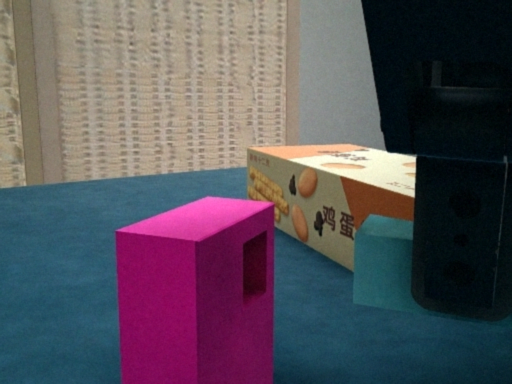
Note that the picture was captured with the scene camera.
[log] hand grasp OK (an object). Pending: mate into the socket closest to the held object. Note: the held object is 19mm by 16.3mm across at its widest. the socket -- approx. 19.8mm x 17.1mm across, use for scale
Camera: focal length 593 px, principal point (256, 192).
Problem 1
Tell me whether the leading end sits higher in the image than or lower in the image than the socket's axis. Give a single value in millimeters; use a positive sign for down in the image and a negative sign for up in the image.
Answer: -7
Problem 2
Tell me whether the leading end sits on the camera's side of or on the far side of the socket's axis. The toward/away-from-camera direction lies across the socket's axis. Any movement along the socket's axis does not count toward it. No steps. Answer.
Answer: Camera's side
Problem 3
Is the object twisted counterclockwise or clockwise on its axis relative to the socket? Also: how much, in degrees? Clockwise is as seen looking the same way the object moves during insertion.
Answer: Counterclockwise, 5.4°
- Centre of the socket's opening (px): (255, 269)
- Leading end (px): (361, 257)
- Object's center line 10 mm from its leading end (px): (400, 262)
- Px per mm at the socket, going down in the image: 3.4
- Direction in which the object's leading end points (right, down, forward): [-0.91, -0.09, 0.40]
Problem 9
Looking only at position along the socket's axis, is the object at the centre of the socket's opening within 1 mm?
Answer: No
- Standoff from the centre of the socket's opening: 32 mm
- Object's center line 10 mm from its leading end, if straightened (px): (400, 261)
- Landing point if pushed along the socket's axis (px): (249, 243)
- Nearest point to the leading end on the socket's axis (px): (364, 284)
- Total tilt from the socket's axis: 0.9°
